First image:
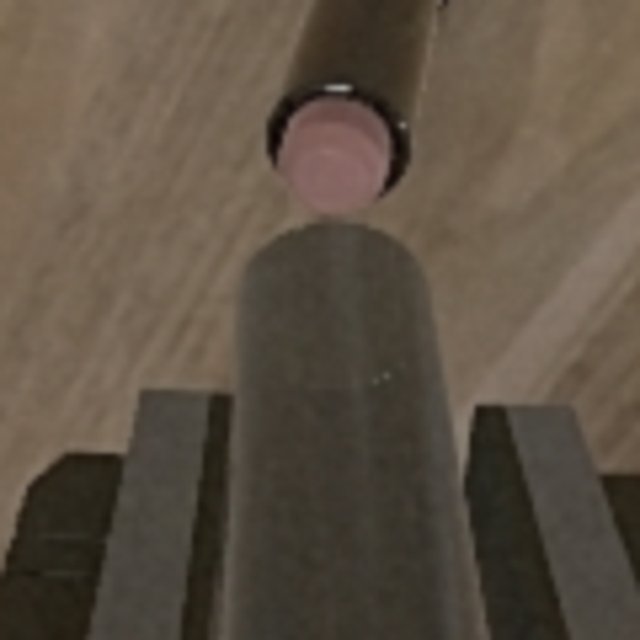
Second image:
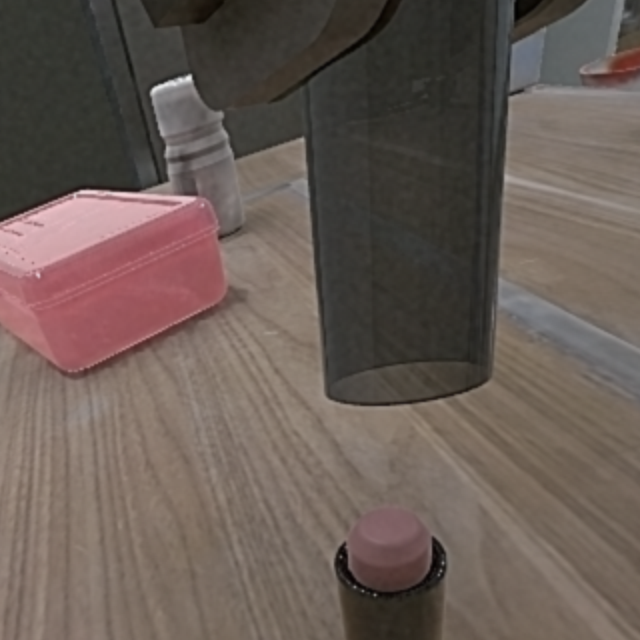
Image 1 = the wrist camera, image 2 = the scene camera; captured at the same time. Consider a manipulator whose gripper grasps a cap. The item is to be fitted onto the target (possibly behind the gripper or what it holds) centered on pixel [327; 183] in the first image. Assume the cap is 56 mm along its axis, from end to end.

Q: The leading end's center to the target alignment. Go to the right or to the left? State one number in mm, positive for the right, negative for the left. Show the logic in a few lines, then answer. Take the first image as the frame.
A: Leading end at [332, 309], target at [327, 183]
Gap along the axis ≈ 19.8 mm
Pushed straight on, it lands at [361, 188]
Its miss has a component of 33.8 px to the right
Scale that way ≈ 9.65 px/mm
Offset = 33.8 / 9.65 = 3.5 mm
So: -3.5
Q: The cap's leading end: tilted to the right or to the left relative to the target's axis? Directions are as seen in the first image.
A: Left
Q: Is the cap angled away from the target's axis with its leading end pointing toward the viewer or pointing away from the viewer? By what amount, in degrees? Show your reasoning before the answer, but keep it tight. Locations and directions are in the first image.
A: Leading end at [332, 309]
30 mm back along its center line: [345, 508]
If it were straight, that would be at [274, 548]
The difference has a component of 48.0 px toward the viewer
At about 8.45 px/mm, that's 48.0 / 8.45 = 5.7 mm
Its rear end leans asin(5.7 / 30) = 11° that way, so its leading end points away from the viewer
So: Away, 11°
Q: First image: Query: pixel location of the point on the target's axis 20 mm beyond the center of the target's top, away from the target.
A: [294, 304]
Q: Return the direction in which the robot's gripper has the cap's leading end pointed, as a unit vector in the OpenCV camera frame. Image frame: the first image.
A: [-0.03, -0.39, 0.92]
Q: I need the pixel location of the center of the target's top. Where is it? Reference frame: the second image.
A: [387, 523]
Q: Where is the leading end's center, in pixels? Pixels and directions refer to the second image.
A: [404, 382]
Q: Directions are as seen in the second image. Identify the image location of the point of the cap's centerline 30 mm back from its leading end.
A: [399, 50]
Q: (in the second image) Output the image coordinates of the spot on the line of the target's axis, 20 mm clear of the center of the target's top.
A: [381, 393]
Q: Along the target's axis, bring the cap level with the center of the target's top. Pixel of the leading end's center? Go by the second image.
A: [406, 511]
